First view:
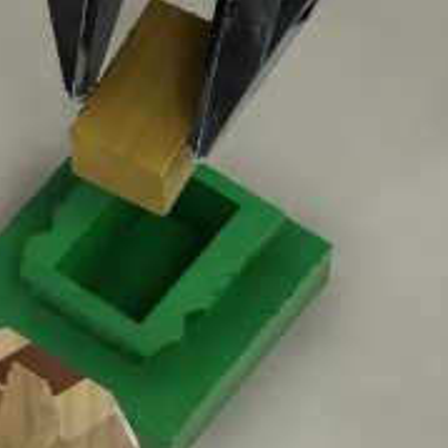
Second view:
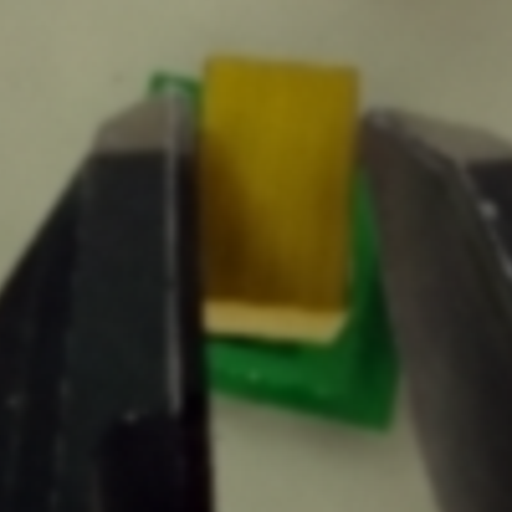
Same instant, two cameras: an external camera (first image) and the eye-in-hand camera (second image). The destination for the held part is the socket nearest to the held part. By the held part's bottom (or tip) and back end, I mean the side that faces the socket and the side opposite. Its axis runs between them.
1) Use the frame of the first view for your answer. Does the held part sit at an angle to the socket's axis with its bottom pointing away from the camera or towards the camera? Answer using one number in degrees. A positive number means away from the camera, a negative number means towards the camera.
+7
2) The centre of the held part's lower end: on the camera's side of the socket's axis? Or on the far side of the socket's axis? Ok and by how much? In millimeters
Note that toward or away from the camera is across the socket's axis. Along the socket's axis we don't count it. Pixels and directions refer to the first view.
camera's side, 0.5 mm
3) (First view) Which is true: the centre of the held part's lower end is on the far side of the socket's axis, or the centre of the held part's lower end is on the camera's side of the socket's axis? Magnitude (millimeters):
camera's side, 0.5 mm
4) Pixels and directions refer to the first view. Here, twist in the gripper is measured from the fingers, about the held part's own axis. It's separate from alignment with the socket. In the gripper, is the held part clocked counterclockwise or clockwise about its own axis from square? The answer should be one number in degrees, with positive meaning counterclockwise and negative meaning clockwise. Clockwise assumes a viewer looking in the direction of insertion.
-8
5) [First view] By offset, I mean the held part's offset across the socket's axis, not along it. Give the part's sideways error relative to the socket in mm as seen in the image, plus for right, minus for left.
+1.6 mm
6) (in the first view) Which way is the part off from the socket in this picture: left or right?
right
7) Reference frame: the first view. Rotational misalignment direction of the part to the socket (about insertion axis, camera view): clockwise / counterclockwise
counterclockwise
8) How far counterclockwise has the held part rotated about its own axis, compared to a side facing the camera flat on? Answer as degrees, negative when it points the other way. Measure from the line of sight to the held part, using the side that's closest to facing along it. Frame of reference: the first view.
-32
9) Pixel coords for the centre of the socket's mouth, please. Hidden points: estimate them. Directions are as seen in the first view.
(147, 237)
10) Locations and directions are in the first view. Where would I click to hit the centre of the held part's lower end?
(160, 127)
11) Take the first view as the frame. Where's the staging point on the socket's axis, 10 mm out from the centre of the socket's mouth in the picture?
(147, 204)
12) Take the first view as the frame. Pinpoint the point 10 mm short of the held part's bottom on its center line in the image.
(158, 97)
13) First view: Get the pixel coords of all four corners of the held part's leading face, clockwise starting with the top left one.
(155, 37), (249, 81), (164, 220), (70, 174)
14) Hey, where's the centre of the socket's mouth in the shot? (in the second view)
(266, 250)
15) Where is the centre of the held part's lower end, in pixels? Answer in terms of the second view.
(267, 217)
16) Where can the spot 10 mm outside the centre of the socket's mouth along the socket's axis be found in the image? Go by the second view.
(270, 241)
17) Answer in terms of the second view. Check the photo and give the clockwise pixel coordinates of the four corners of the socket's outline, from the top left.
(225, 141), (347, 168), (308, 364), (181, 334)
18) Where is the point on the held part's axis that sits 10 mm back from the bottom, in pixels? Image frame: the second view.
(272, 190)
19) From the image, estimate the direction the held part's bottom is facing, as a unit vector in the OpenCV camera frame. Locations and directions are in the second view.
[0.01, 0.37, 0.93]
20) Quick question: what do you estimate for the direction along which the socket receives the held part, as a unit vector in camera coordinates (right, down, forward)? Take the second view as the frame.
[0.00, 0.25, 0.97]
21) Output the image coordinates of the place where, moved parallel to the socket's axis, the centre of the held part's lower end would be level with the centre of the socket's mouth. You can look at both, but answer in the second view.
(254, 251)
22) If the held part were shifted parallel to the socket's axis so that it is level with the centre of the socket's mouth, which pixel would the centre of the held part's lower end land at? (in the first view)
(157, 239)
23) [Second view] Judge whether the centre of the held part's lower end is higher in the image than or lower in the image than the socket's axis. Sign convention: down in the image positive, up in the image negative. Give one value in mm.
+0.2
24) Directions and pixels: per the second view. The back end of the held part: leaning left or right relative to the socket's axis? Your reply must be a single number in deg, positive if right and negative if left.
-1
